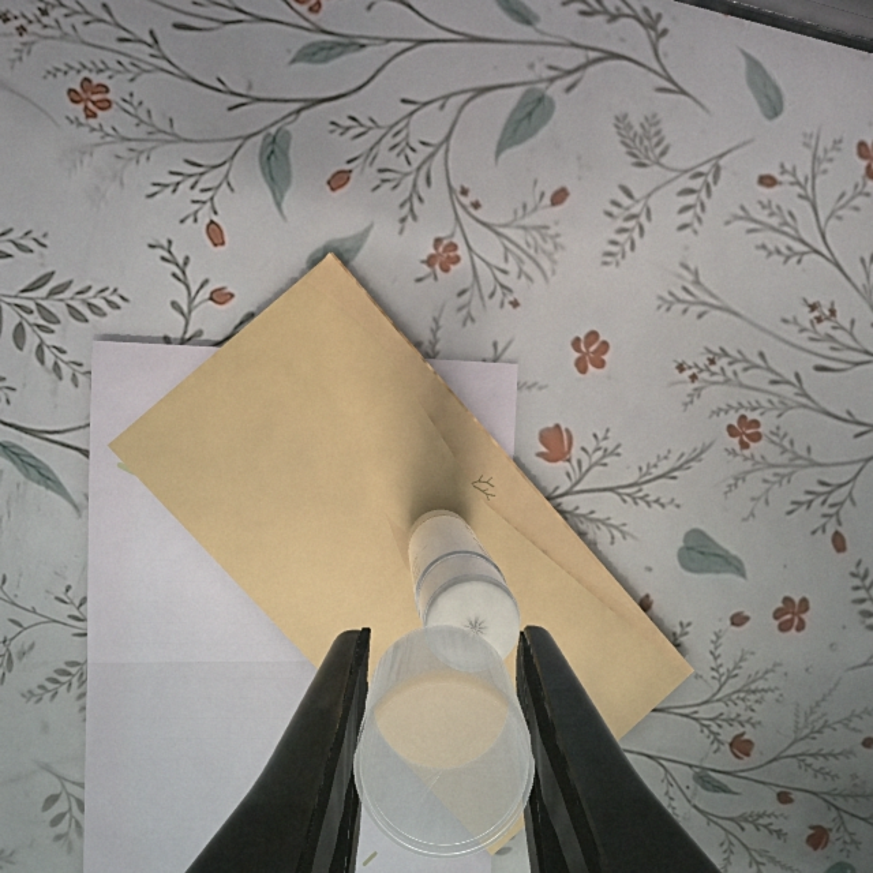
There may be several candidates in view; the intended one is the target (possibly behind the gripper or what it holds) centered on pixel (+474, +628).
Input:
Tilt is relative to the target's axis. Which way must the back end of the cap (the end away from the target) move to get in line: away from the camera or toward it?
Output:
Away from the camera
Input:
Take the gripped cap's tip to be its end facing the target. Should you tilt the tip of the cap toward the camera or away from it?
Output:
toward
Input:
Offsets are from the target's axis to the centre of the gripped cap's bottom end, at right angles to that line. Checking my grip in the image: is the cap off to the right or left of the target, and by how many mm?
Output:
Left, 10.4 mm
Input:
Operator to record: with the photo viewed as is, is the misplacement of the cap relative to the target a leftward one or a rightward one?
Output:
Leftward
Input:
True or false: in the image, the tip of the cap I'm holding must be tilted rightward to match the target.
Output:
False
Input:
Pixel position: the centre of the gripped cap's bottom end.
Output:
(441, 697)
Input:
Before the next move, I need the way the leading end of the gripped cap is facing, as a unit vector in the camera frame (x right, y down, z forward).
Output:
[-0.01, 0.06, 1.00]
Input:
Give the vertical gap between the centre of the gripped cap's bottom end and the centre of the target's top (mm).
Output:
29.8
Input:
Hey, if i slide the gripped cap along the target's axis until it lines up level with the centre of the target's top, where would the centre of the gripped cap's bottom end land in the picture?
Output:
(429, 635)
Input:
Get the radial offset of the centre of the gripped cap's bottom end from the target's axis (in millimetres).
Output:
10.5
